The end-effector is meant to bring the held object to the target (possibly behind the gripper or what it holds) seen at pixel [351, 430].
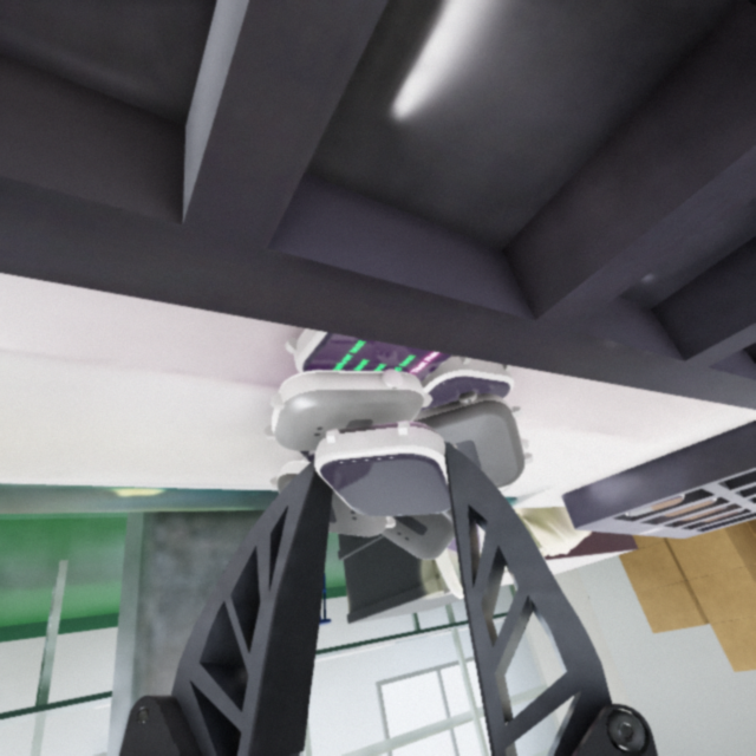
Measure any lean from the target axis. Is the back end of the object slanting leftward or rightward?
It slants leftward.
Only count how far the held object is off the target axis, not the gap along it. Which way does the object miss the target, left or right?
right
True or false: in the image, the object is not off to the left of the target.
True
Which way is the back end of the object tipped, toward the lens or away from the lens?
Toward the lens
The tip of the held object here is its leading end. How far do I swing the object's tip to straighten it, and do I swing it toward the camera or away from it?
6°, toward the camera
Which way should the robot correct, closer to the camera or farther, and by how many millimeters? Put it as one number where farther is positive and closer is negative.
-2.7 mm
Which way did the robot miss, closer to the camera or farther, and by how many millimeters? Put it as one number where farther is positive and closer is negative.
+2.7 mm
